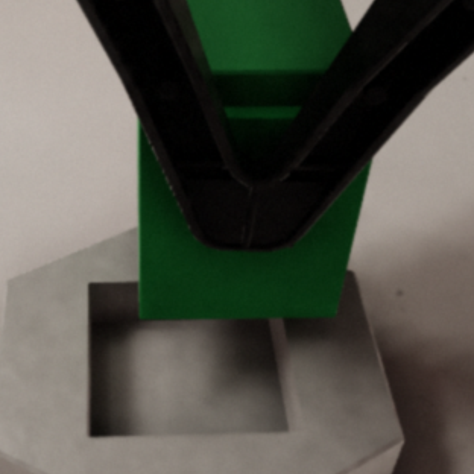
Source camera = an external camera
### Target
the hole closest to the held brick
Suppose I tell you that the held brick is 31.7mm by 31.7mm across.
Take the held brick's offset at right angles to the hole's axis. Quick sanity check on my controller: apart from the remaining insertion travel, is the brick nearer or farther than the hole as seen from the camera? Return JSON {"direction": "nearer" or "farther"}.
{"direction": "farther"}
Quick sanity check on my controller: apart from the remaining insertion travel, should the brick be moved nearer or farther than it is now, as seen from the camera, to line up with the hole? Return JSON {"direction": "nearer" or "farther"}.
{"direction": "nearer"}
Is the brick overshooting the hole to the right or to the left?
right
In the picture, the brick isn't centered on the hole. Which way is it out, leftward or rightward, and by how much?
Rightward, 5 mm
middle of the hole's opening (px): (188, 351)
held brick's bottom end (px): (229, 252)
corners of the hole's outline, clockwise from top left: (88, 282), (274, 278), (305, 431), (86, 437)
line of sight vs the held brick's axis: 47.8°
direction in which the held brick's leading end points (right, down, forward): [0.01, 0.69, 0.73]
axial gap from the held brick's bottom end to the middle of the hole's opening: 6 mm
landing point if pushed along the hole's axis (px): (227, 276)
